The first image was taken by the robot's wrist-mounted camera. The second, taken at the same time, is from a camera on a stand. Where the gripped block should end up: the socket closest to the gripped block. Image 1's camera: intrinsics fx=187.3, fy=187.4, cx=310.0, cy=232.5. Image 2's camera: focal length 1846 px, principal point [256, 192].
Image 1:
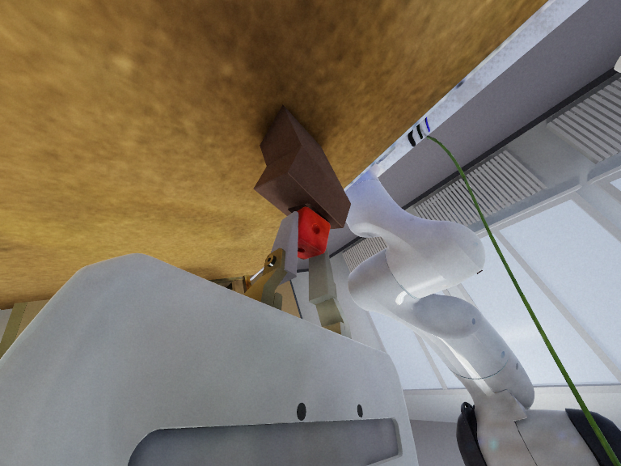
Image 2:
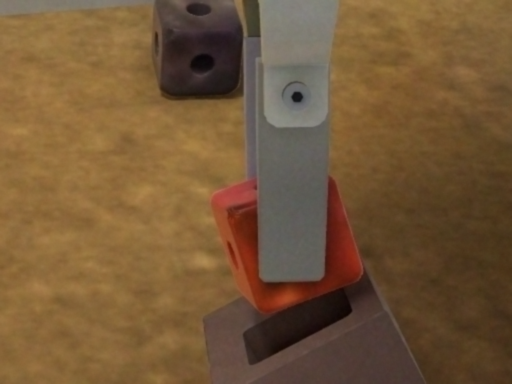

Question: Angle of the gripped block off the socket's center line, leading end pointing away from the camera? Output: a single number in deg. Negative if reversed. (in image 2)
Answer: 0
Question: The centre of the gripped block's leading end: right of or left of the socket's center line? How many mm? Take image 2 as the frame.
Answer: 6.7 mm right
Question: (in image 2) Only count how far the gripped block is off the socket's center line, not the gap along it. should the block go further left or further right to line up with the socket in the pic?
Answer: further left
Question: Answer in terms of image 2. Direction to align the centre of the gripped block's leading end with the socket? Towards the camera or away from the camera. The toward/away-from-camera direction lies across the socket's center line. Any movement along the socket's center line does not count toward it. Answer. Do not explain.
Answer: Towards
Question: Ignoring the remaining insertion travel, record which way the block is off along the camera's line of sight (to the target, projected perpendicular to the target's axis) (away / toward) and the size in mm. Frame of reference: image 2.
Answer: Away, 2.2 mm
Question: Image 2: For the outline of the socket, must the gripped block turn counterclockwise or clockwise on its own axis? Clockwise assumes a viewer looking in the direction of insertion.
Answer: Clockwise
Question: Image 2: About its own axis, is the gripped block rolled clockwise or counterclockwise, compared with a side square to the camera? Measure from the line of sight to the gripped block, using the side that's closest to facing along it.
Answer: Counterclockwise
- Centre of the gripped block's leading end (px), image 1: [308, 220]
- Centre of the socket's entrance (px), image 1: [308, 215]
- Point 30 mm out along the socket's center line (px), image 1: [298, 241]
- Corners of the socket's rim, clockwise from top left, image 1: [286, 208], [309, 202], [330, 223], [307, 226]
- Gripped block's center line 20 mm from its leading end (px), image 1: [303, 237]
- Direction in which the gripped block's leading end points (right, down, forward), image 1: [0.22, -0.82, 0.53]
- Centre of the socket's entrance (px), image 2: [296, 322]
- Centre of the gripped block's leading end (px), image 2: [302, 287]
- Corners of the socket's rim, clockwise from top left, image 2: [242, 331], [340, 280], [353, 313], [249, 367]
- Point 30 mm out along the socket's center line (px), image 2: [250, 238]
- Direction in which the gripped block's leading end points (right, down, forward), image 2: [0.30, 0.93, 0.22]
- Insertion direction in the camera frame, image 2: [0.46, 0.85, 0.23]
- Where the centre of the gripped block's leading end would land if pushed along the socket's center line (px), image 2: [314, 310]
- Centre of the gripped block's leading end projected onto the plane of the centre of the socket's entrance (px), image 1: [311, 213]
